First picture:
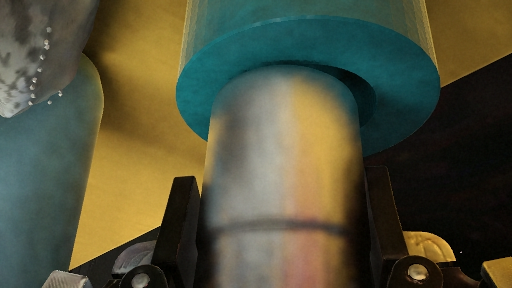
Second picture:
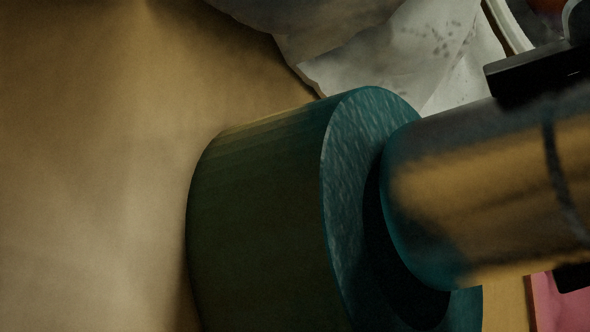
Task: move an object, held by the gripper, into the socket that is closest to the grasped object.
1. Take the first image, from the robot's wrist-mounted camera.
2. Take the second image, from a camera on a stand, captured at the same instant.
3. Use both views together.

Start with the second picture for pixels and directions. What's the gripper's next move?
Shift the object 9.0 mm down in the image and 5.6 mm toward the camera. Then slide it straight in.
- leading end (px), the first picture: (284, 103)
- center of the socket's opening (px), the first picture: (304, 108)
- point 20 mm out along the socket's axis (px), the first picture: (306, 154)
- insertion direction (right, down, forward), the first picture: [0.03, -0.87, 0.49]
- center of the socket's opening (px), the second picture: (408, 242)
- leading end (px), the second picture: (416, 210)
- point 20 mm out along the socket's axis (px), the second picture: (467, 228)
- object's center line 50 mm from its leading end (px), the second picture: (565, 170)
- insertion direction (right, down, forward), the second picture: [-0.83, 0.23, 0.50]
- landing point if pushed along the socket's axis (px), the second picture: (409, 211)
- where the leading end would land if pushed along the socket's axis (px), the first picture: (284, 98)
